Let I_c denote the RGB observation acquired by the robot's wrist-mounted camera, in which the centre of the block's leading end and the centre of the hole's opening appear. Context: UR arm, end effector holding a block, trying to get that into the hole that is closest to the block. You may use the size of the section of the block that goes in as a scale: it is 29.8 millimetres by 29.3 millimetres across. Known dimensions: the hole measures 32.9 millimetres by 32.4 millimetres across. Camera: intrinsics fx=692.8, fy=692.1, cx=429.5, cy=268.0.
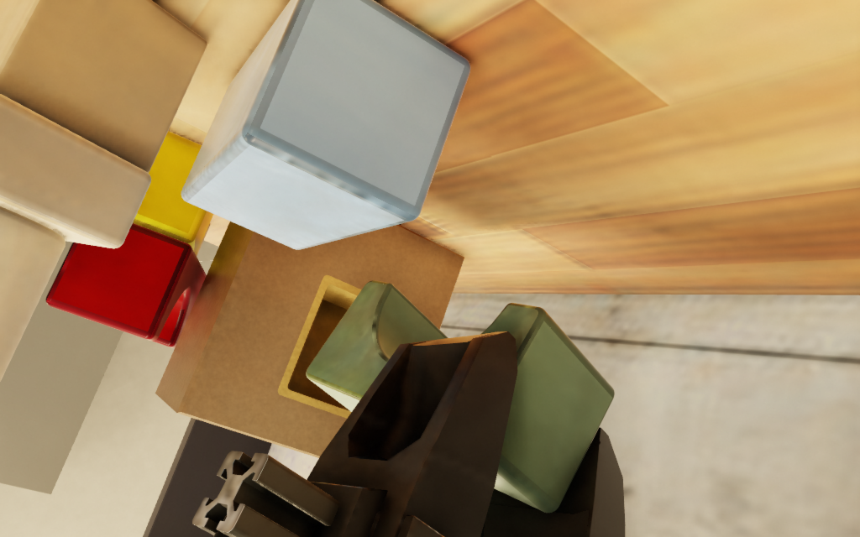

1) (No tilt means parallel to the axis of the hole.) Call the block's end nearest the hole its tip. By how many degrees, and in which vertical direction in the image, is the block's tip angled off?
5° up

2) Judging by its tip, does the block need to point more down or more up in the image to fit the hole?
down

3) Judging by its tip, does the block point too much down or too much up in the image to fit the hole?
up

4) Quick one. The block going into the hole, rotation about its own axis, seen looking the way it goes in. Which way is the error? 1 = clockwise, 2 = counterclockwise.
1

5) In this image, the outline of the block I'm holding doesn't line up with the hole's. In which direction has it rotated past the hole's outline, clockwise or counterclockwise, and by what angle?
Clockwise, 14°.

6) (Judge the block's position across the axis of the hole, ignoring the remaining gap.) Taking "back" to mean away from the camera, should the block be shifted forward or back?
back

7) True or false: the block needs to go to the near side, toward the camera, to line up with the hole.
False

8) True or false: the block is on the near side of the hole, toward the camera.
True

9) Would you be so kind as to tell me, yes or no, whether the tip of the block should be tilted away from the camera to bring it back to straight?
Yes

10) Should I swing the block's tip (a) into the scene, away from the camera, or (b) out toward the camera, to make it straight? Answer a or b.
a
